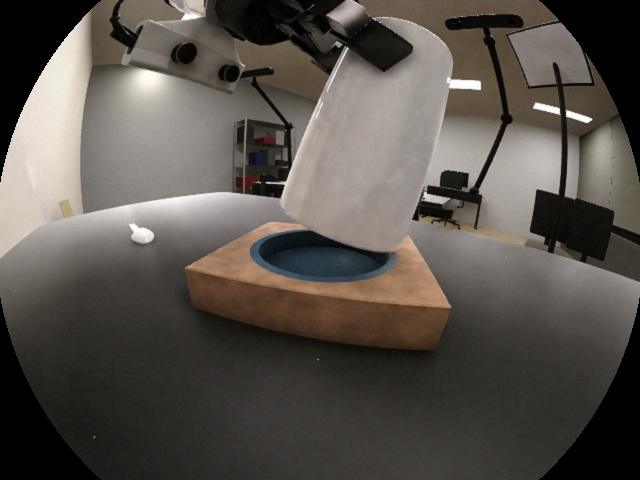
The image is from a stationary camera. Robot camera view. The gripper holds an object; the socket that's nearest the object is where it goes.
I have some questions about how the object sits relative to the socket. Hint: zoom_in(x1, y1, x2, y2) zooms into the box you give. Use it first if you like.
zoom_in(190, 60, 480, 350)
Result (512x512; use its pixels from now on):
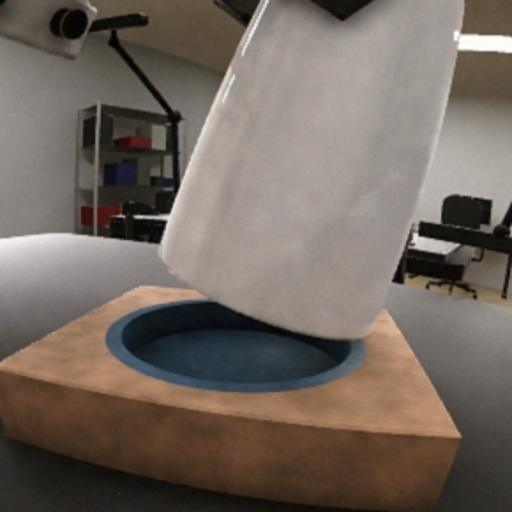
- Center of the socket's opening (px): [236, 331]
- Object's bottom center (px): [267, 284]
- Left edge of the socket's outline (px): [126, 323]
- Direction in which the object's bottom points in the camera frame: [-0.32, 0.88, 0.35]
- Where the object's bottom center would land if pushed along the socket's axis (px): [263, 330]
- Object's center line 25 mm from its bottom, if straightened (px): [271, 217]

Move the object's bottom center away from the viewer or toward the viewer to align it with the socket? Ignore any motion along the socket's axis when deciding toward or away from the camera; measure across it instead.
Toward

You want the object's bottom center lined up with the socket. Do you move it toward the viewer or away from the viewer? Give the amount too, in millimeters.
3.6 mm toward

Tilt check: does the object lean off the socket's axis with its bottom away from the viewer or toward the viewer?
Away

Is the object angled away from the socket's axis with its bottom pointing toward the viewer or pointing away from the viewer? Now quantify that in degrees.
3 degrees away

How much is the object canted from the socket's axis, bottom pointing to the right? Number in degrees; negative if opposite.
-16
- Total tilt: 16 degrees
